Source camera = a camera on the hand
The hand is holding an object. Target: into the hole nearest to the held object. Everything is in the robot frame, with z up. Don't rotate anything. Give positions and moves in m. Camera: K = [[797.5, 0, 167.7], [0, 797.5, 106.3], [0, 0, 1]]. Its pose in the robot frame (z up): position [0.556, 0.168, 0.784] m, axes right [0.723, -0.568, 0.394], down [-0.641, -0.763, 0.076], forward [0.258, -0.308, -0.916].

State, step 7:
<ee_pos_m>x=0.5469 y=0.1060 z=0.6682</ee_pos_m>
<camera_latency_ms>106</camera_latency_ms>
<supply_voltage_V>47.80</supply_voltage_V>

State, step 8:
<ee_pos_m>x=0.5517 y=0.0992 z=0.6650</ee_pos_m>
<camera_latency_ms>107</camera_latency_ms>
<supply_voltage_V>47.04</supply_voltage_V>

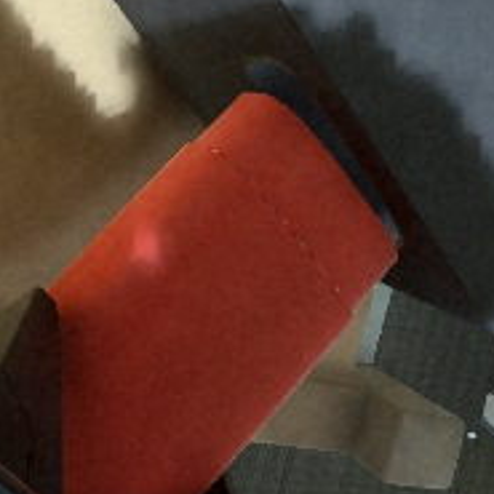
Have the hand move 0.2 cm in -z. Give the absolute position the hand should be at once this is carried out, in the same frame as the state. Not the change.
x=0.5517 y=0.0992 z=0.6630

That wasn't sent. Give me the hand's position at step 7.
x=0.5469 y=0.1060 z=0.6682

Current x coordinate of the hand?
0.5517 m
